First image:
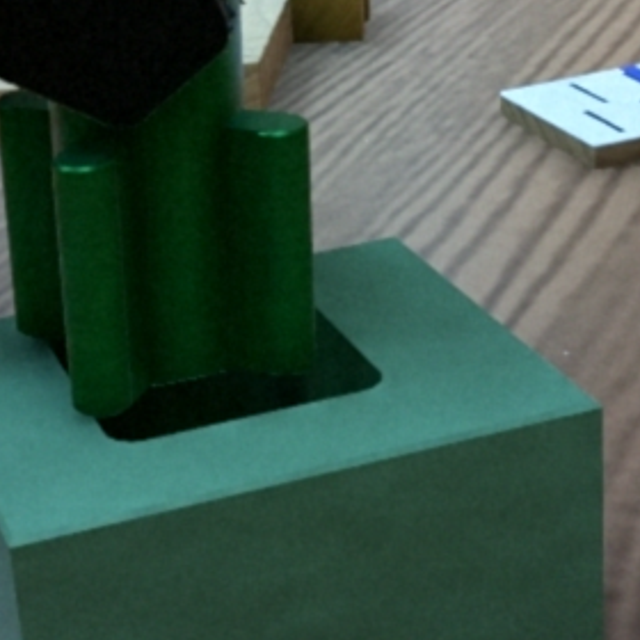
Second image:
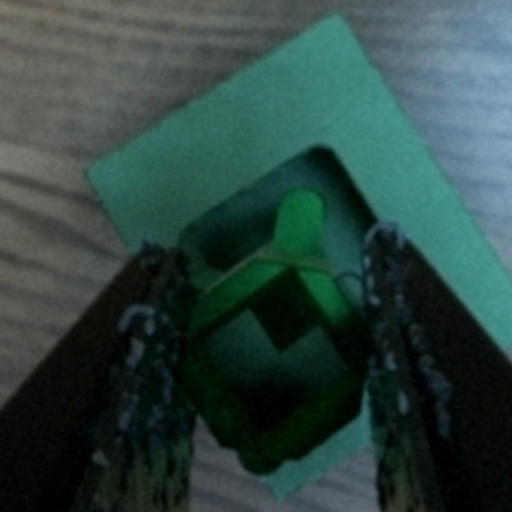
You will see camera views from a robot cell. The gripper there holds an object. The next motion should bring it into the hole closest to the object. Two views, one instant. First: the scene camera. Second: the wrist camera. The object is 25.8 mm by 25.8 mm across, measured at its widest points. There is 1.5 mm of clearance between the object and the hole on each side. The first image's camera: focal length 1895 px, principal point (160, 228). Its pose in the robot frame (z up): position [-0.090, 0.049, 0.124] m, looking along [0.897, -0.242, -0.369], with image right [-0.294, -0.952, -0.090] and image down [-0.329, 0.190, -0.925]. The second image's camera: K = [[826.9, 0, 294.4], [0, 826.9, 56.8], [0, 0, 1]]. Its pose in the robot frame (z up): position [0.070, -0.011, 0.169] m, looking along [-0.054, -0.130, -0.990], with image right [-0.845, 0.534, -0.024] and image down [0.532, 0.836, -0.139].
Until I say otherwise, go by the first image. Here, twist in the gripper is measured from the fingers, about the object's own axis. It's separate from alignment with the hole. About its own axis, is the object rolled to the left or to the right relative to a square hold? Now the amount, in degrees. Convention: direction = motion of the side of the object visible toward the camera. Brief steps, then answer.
Across its leading end, its midline runs from (44, 369) to (275, 320)
Square in the fingers, that would run from (43, 339) to (283, 349)
So it's rolled about 32° to the right
Final answer: 32° right
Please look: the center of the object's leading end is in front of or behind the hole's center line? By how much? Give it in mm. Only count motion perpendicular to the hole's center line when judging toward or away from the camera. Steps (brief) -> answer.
Leading end at (161, 344), hole at (208, 357)
Gap along the axis ≈ 0.6 mm
Pushed straight in, it lands at (162, 349)
Its miss has a component of 11.9 px away from the viewer
Scale that way ≈ 4.14 px/mm
Offset = 11.9 / 4.14 = 2.9 mm
Final answer: 2.9 mm behind
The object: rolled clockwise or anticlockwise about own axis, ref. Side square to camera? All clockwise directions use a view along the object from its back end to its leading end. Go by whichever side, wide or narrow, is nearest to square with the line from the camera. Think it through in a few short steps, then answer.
Across its leading end, its midline runs from (44, 369) to (275, 320)
Square to the camera, that would run from (38, 352) to (284, 336)
So it's rolled about 19° anticlockwise
Final answer: anticlockwise
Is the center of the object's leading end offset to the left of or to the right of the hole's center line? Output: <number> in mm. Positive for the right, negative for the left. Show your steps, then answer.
Leading end at (161, 344), hole at (208, 357)
Gap along the axis ≈ 0.6 mm
Pushed straight in, it lands at (162, 349)
Its miss has a component of 45.2 px to the left
Scale that way ≈ 9.61 px/mm
Offset = 45.2 / 9.61 = 4.7 mm
Final answer: -4.7
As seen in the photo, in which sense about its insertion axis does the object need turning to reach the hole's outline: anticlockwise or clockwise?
clockwise
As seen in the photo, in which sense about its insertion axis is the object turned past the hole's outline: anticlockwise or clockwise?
anticlockwise
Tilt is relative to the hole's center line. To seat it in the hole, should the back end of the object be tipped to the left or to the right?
left
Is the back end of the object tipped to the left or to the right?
right
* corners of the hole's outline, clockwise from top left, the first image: (40, 332), (289, 280), (393, 384), (112, 448)
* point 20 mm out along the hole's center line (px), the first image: (192, 176)
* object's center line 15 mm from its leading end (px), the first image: (153, 211)
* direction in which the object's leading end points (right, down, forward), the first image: [0.06, 0.92, 0.38]
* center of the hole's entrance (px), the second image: (297, 266)
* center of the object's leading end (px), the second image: (288, 302)
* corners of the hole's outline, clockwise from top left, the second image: (168, 235), (326, 135), (428, 296), (267, 402)
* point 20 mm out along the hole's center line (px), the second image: (294, 283)
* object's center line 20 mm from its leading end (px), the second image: (283, 321)
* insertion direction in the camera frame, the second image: [0.02, 0.14, 0.99]
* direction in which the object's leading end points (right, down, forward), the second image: [0.02, 0.17, 0.98]
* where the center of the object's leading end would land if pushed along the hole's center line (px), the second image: (288, 302)
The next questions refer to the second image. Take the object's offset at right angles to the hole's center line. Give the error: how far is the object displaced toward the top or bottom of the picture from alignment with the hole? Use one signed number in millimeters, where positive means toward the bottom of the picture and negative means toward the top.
+5.3 mm
